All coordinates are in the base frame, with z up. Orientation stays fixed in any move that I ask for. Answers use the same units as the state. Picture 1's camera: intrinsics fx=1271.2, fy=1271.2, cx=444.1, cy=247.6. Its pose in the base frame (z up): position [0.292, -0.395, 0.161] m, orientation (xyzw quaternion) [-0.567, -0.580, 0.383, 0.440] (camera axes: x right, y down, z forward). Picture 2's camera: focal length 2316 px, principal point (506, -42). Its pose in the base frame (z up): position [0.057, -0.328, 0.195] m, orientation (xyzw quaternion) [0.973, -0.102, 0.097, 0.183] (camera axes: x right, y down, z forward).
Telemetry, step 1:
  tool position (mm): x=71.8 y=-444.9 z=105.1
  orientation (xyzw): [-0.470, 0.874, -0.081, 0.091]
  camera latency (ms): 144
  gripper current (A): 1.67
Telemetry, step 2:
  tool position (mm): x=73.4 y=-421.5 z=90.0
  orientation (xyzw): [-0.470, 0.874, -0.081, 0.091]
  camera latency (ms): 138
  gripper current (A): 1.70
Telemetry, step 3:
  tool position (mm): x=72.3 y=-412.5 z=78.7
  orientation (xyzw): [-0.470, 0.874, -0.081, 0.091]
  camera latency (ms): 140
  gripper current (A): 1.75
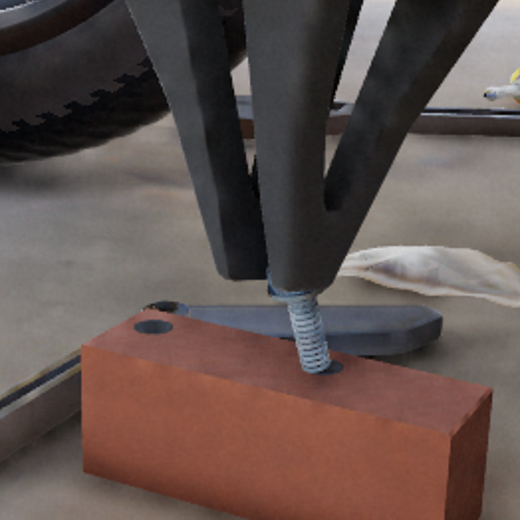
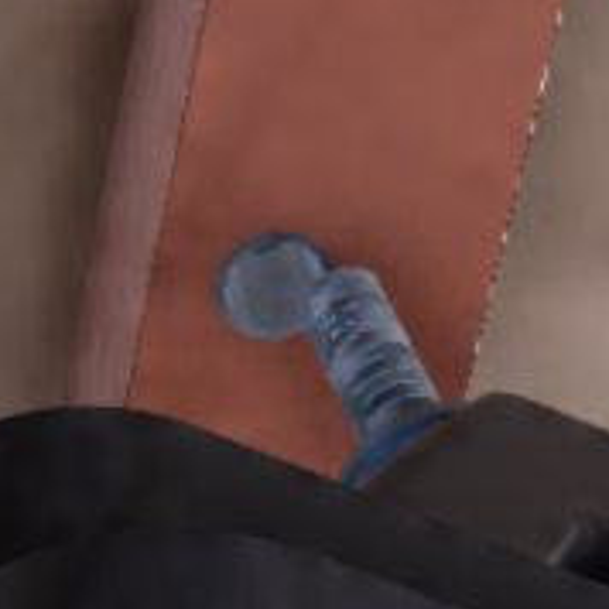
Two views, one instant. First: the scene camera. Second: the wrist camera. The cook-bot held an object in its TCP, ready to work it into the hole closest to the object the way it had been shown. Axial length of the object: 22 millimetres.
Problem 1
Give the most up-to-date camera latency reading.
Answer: 140 ms
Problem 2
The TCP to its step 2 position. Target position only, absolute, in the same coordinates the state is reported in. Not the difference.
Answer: x=73.4 y=-421.5 z=90.0
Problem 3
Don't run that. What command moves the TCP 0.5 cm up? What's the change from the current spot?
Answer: x=0.0 y=0.0 z=5.0
